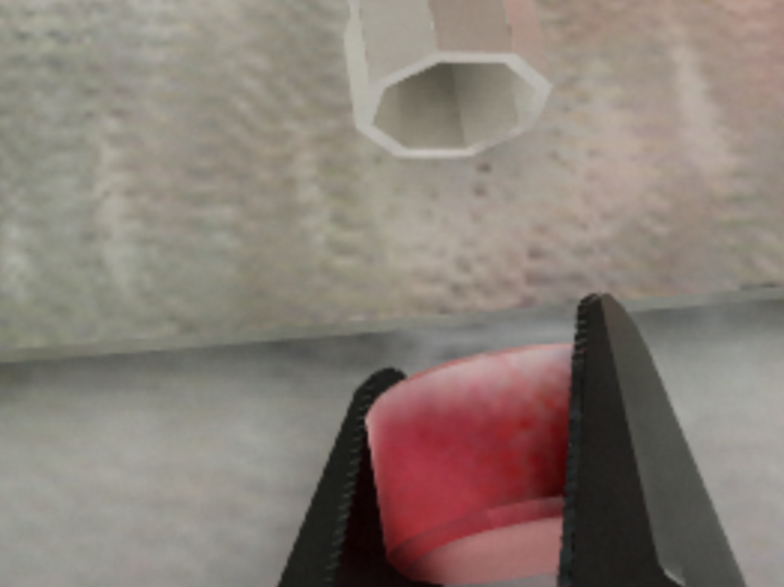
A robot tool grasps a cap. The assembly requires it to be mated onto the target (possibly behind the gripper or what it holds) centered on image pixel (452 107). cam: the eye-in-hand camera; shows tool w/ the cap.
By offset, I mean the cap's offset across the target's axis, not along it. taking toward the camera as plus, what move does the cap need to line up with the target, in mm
+6.6 mm
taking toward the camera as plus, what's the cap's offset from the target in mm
-6.6 mm
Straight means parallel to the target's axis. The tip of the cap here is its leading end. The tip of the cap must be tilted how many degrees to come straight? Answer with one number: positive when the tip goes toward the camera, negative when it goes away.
-6°
